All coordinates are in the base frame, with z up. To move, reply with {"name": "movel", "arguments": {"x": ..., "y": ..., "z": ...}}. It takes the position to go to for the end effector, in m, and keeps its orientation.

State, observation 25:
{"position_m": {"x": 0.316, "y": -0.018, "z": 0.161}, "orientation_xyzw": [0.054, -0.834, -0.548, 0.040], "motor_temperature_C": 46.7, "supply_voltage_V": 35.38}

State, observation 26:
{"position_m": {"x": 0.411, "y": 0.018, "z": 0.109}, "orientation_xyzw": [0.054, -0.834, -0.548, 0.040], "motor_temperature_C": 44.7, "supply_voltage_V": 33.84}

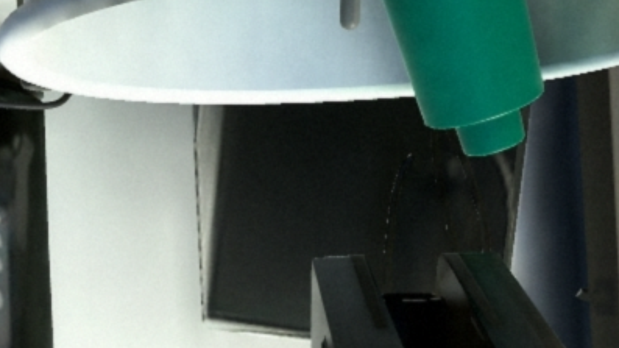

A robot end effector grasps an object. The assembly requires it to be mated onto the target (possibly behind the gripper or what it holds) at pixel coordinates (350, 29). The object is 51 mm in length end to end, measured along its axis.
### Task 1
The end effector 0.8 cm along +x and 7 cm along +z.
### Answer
{"name": "movel", "arguments": {"x": 0.419, "y": 0.018, "z": 0.179}}
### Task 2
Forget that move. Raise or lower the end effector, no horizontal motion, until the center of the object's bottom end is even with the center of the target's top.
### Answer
{"name": "movel", "arguments": {"x": 0.411, "y": 0.018, "z": 0.074}}
